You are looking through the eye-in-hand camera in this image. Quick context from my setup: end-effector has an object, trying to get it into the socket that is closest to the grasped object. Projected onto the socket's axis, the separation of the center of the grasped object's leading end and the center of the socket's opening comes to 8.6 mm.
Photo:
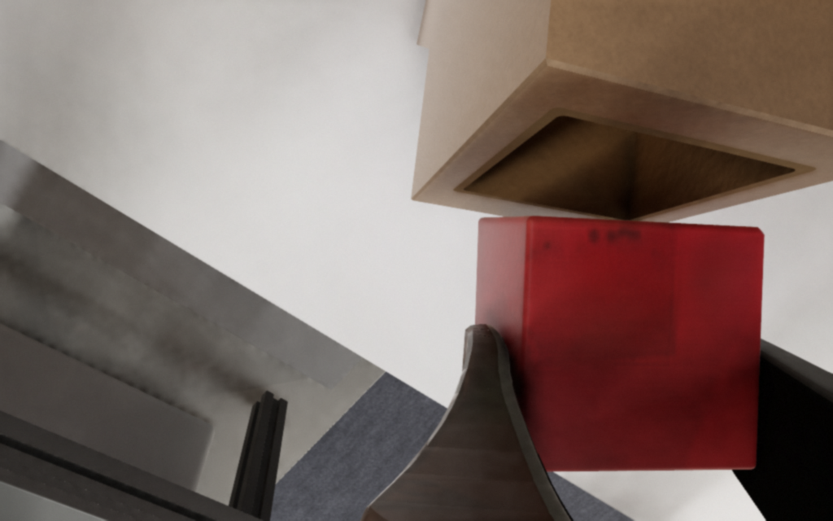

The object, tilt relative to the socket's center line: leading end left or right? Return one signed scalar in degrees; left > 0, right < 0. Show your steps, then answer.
Leading end at [598, 219]
50 mm back along its center line: [588, 420]
If it were straight, that would be at [583, 432]
The difference has a component of 3.8 px right
At about 4.49 px/mm, that's 3.8 / 4.49 = 0.8 mm
Its rear end leans asin(0.8 / 50) = 1° that way, so its leading end points left
Answer: 1
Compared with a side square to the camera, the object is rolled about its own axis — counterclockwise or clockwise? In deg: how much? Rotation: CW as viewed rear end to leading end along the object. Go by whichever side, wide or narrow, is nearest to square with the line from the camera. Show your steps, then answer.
Across its leading end, its midline runs from [497, 216] to [696, 221]
Square to the camera, that would run from [497, 217] to [715, 221]
So it's rolled about 24° clockwise
Answer: Clockwise, 24°
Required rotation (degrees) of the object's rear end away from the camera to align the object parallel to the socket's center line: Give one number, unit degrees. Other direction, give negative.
-13
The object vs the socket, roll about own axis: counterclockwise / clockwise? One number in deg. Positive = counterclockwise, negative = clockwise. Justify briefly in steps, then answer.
Across its leading end, its midline runs from [497, 216] to [696, 221]
Matched to the socket, that would run from [502, 216] to [686, 221]
So it's rolled about 9° counterclockwise
Answer: 9
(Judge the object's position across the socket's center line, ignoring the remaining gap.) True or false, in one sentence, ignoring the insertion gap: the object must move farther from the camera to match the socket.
False, it must not move farther from the camera.
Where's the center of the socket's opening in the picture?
[603, 181]
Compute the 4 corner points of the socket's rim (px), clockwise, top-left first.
[462, 190], [560, 114], [803, 169], [627, 220]
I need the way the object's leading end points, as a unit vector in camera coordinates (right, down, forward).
[0.02, -1.00, -0.08]
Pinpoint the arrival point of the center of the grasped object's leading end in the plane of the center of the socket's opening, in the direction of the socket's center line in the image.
[600, 184]
